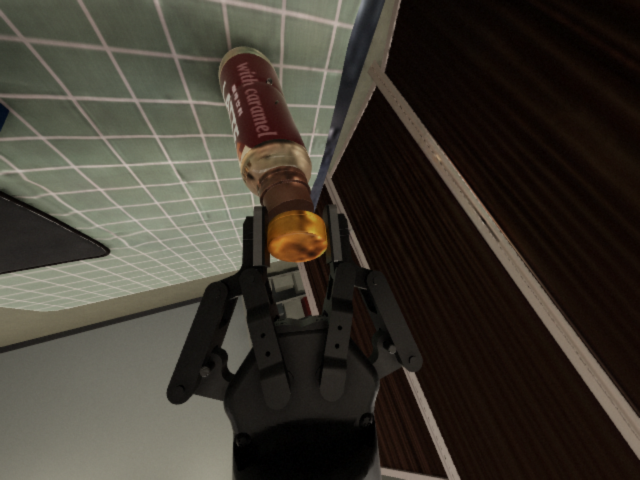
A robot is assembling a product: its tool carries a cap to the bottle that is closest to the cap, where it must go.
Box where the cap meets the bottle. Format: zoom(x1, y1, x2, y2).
zoom(260, 170, 360, 270)
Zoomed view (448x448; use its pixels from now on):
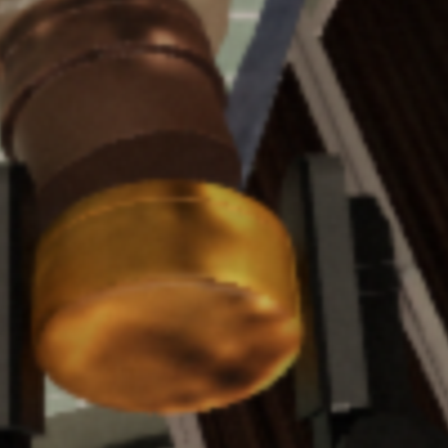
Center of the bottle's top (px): (141, 200)
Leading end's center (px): (166, 265)
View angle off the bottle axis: 59°
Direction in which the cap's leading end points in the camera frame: [-0.11, -0.83, 0.55]
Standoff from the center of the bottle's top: 13 mm
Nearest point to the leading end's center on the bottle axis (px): (162, 267)
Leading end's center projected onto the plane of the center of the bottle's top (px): (145, 198)
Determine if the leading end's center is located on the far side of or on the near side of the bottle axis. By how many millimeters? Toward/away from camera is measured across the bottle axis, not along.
0 mm
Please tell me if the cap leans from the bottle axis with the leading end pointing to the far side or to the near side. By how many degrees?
Far side, 11°
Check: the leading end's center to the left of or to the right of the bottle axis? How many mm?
Right, 1 mm
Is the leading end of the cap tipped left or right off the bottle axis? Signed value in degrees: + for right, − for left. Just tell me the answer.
+11
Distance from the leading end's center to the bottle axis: 1 mm
